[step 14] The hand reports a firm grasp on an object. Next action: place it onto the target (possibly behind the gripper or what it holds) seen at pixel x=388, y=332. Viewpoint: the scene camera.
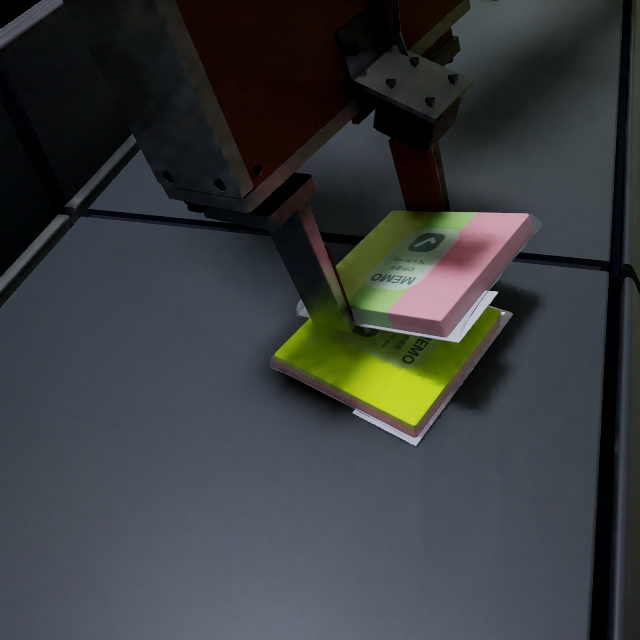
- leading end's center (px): x=418, y=276
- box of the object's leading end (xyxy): [297, 225, 548, 346]
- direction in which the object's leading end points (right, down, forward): [0.36, 0.78, 0.51]
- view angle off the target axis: 44°
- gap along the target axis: 21 mm
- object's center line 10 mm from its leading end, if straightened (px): x=418, y=259
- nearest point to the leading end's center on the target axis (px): x=385, y=300
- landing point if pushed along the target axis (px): x=419, y=309
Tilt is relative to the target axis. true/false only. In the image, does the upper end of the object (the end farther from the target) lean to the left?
true
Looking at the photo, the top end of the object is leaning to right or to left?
left
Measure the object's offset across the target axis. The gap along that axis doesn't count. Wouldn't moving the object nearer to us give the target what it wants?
Yes
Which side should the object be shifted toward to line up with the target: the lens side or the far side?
the lens side
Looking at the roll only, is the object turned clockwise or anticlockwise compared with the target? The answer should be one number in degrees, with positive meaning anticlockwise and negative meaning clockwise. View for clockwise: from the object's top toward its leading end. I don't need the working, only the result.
0
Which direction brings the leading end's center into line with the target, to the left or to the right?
left
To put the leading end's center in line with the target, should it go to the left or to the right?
left
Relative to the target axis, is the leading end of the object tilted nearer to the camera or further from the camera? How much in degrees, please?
nearer, 10°
